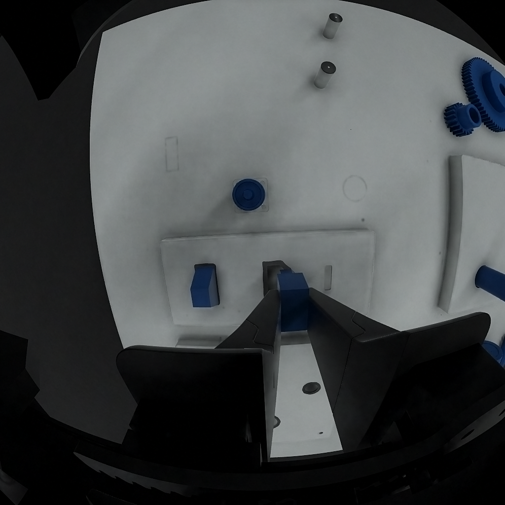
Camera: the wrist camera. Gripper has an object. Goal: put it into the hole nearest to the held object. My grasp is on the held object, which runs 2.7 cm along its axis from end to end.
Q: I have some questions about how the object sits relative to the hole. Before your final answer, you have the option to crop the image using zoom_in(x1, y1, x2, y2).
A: zoom_in(230, 230, 330, 330)
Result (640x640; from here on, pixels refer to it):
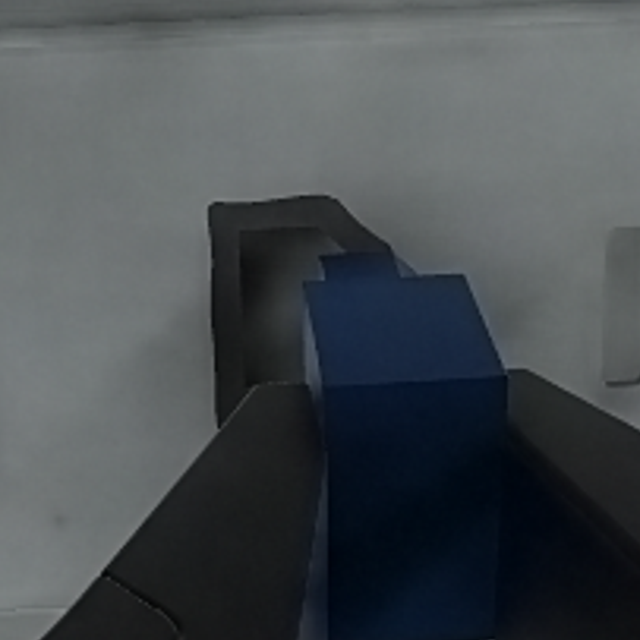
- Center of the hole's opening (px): (303, 334)
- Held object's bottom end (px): (368, 346)
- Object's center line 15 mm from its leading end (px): (391, 435)
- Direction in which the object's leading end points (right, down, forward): [0.02, -0.32, 0.95]
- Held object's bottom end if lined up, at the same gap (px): (303, 339)
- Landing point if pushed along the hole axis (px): (367, 341)
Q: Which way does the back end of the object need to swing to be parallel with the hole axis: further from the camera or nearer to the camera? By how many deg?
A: 5° nearer
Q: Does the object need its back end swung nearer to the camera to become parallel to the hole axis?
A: Yes
